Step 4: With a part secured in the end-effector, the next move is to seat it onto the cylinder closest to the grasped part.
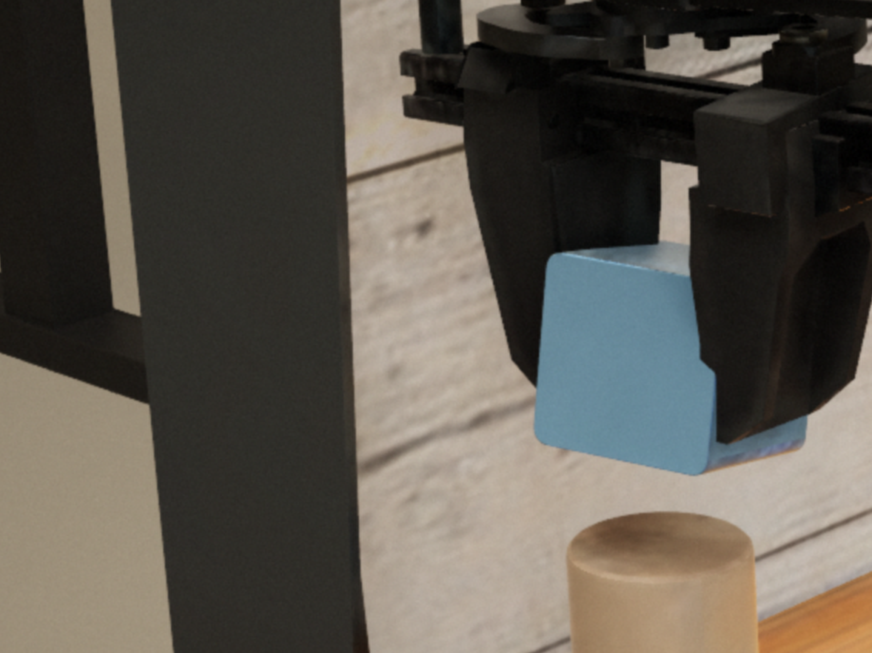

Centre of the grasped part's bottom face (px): (669, 448)
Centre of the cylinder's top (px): (659, 541)
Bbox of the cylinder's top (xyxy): [566, 508, 752, 577]
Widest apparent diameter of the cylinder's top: 187 px
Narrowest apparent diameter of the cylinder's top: 69 px
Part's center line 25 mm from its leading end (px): (683, 284)
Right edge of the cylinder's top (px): (753, 538)
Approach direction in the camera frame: [0.06, 0.94, 0.34]
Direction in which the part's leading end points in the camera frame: [-0.07, 0.98, 0.20]
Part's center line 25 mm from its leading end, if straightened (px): (663, 289)
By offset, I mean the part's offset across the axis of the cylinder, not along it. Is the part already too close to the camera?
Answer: Yes
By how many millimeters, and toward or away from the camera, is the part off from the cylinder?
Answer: 2 mm toward the camera.
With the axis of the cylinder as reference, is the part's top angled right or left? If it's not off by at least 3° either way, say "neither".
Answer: Right
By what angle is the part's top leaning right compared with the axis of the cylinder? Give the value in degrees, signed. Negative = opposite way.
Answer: 7
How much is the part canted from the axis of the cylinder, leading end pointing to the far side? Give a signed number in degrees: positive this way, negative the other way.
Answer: -9
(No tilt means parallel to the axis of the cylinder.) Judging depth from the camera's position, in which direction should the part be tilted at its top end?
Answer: Toward the camera's position
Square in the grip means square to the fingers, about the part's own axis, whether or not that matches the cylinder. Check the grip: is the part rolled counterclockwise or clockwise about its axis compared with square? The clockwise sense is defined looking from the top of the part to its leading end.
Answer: Counterclockwise
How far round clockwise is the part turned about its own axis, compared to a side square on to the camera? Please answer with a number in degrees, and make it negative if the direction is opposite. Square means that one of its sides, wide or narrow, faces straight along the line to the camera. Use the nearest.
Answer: 30
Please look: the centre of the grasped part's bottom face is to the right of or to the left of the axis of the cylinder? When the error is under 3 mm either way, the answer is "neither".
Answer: neither
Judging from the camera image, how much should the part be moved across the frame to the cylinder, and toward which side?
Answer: 2 mm toward the left
